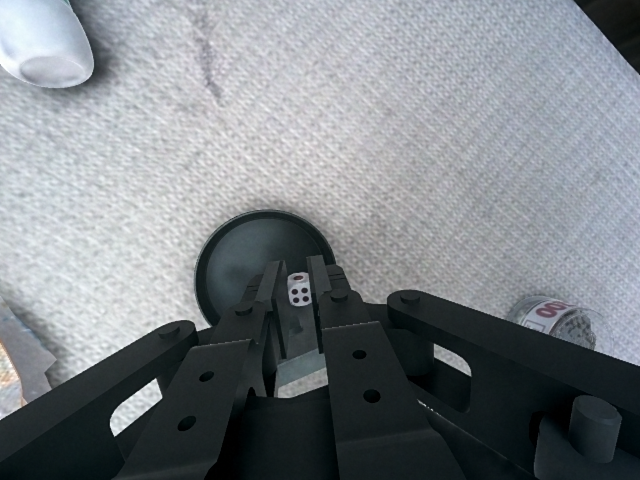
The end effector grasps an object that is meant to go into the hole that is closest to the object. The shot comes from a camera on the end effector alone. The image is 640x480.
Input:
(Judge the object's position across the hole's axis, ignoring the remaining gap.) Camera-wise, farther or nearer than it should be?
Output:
Farther

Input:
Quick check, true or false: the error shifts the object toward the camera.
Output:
False

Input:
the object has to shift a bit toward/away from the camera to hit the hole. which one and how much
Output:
toward, 2.3 mm

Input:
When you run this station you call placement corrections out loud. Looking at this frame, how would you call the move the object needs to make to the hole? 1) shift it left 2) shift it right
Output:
1

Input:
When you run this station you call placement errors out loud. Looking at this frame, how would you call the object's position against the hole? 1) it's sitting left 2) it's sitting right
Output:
2

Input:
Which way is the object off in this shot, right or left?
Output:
It's off to the right.

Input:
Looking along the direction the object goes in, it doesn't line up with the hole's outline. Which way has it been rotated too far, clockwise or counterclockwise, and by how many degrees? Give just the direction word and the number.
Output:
clockwise 13

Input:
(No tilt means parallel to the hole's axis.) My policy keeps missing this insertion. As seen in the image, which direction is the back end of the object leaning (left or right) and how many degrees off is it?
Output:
Right, 8 degrees

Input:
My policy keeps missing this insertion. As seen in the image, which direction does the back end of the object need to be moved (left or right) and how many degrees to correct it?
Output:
Left, 8 degrees
